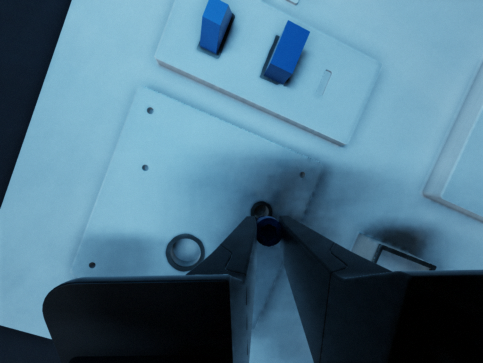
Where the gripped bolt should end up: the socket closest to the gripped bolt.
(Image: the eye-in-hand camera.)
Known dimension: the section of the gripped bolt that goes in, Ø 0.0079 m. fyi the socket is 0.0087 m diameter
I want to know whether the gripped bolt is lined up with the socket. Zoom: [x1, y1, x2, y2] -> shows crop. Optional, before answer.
[210, 170, 310, 270]
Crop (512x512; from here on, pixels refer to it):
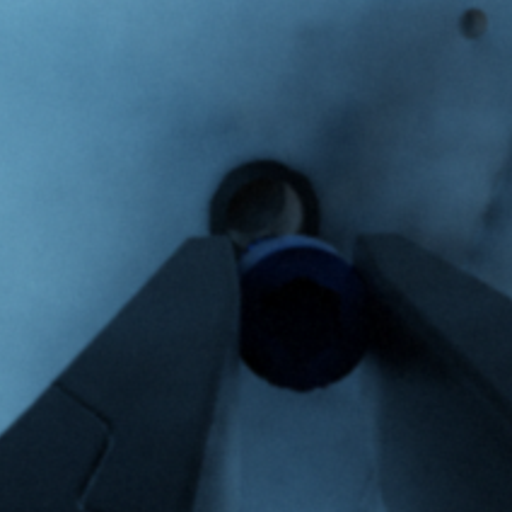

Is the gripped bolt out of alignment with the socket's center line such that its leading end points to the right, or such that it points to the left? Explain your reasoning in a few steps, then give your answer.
Leading end at (273, 270)
20 mm back along its center line: (292, 302)
If it were straight, that would be at (315, 333)
The difference has a component of 22.6 px to the left
At about 10.76 px/mm, that's 22.6 / 10.76 = 2.1 mm
Its rear end leans asin(2.1 / 20) = 6° that way, so its leading end points to the right
=> right

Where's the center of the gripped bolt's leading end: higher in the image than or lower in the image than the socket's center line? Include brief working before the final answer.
Leading end at (273, 270), socket at (264, 216)
Gap along the axis ≈ 5.3 mm
Pushed straight in, it lands at (264, 257)
Its miss has a component of 40.5 px toward the bottom of the picture
Scale that way ≈ 8.71 px/mm
Offset = 40.5 / 8.71 = 4.6 mm
=> lower

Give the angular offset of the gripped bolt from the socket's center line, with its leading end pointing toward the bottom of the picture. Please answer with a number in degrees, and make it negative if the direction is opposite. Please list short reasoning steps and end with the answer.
Leading end at (273, 270)
20 mm back along its center line: (292, 302)
If it were straight, that would be at (315, 333)
The difference has a component of 29.9 px toward the top of the picture
At about 10.67 px/mm, that's 29.9 / 10.67 = 2.8 mm
Its rear end leans asin(2.8 / 20) = 8° that way, so its leading end points toward the bottom of the picture
=> +8
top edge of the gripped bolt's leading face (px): (273, 233)
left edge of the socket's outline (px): (225, 217)
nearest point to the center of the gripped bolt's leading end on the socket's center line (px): (273, 228)
